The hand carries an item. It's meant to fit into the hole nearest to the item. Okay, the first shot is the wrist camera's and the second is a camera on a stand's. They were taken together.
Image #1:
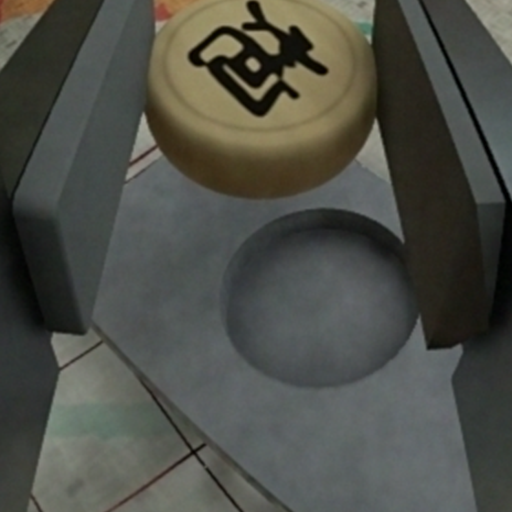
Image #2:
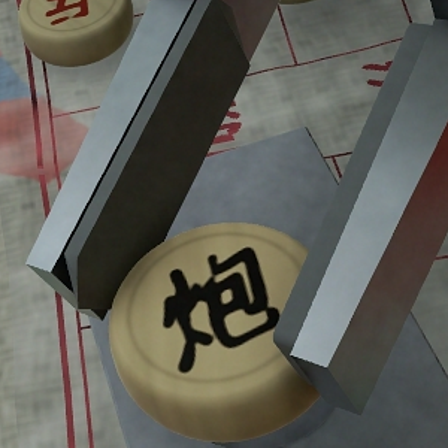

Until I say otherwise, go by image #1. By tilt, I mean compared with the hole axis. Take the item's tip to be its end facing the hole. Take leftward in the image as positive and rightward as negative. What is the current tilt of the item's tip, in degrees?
8°
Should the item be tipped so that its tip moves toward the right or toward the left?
Its tip should move toward the right.
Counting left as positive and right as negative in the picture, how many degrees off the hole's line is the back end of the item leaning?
-8°
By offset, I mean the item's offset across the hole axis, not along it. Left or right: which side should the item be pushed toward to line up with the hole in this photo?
right
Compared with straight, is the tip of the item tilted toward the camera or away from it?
The tip is tilted 2° away from the camera.
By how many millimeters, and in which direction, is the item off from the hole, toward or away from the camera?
12.9 mm away from the camera
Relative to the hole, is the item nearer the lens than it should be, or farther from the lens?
Farther
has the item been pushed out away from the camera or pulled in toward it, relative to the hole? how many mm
pushed out away from the camera, 12.9 mm
